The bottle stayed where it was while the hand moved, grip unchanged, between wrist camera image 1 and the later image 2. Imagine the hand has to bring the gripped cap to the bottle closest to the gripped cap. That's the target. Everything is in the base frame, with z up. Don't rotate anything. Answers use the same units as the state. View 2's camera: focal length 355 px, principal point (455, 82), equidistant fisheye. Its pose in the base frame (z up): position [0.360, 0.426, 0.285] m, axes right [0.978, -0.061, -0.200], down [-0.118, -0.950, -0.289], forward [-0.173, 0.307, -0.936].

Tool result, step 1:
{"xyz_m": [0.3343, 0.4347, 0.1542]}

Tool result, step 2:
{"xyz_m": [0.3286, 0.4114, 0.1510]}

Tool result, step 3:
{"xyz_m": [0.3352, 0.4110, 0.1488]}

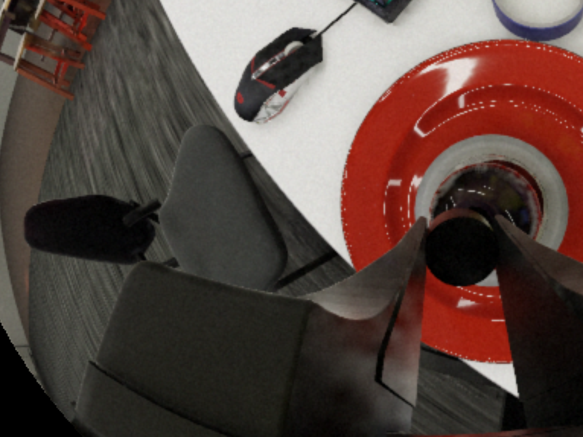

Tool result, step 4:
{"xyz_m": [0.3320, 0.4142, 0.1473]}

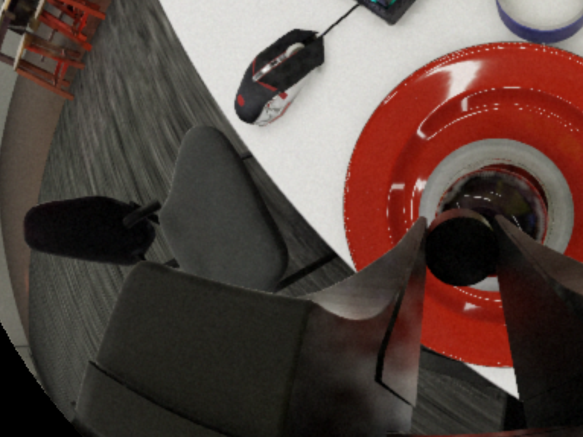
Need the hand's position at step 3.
[0.3352, 0.4110, 0.1488]
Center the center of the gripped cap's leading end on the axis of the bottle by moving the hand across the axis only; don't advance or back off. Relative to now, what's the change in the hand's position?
[0.0076, 0.0017, 0.0000]
